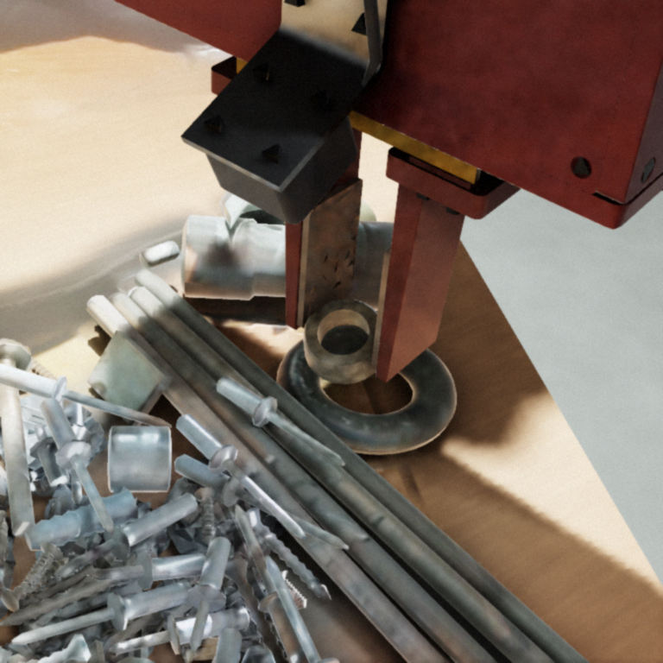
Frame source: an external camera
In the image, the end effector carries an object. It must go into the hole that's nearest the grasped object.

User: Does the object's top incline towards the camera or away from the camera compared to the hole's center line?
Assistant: towards

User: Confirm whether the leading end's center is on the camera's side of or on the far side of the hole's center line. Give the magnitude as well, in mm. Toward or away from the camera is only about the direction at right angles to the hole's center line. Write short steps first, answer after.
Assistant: Leading end at (345, 346), hole at (369, 374)
Gap along the axis ≈ 13.4 mm
Pushed straight in, it lands at (339, 383)
Its miss has a component of 13.7 px towards the camera
Scale that way ≈ 2.28 px/mm
Offset = 13.7 / 2.28 = 6.0 mm
So: camera's side, 6.0 mm

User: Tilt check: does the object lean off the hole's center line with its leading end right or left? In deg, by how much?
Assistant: right, 9°

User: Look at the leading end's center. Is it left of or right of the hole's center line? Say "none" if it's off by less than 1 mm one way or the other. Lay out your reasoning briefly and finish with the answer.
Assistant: Leading end at (345, 346), hole at (369, 374)
Gap along the axis ≈ 13.4 mm
Pushed straight in, it lands at (339, 383)
Its miss has a component of 27.3 px left
Scale that way ≈ 3.54 px/mm
Offset = 27.3 / 3.54 = 7.7 mm
So: left

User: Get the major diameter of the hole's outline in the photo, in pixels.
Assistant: 117 px

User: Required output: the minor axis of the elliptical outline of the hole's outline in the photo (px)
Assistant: 75 px

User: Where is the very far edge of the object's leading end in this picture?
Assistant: (349, 309)

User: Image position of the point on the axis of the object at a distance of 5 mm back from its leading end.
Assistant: (344, 337)

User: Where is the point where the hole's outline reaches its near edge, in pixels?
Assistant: (363, 413)

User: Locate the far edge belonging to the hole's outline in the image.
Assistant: (374, 338)

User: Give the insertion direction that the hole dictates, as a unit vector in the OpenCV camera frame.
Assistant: [-0.12, 0.78, 0.62]

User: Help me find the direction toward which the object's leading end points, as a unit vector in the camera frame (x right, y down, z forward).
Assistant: [0.10, 0.48, 0.87]
